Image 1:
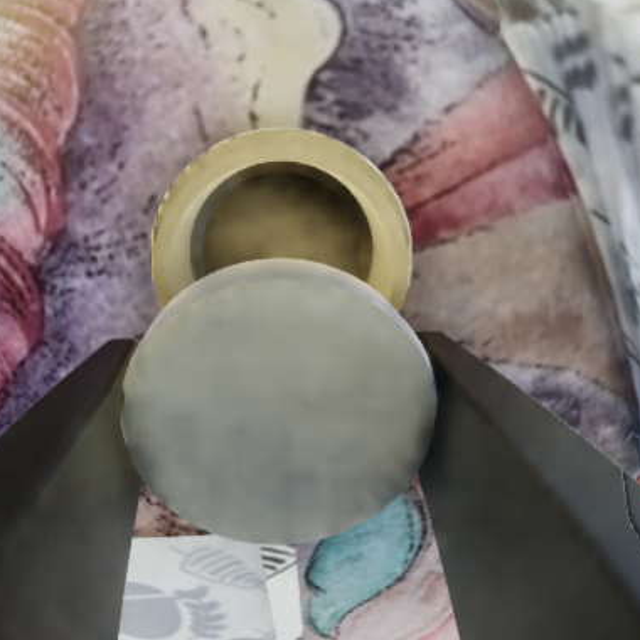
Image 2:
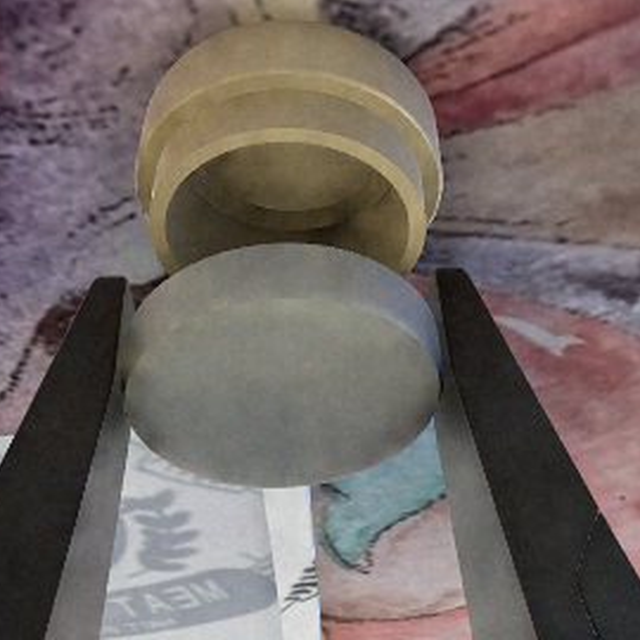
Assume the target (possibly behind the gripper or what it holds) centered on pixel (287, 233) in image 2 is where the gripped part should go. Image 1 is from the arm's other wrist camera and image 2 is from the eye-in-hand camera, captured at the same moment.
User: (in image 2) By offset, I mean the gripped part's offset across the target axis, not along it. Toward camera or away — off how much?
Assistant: 16.4 mm away from the camera.
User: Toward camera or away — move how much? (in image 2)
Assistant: 16.4 mm toward the camera.
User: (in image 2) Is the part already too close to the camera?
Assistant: No
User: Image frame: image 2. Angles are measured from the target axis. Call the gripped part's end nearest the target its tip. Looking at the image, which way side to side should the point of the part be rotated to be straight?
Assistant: Right
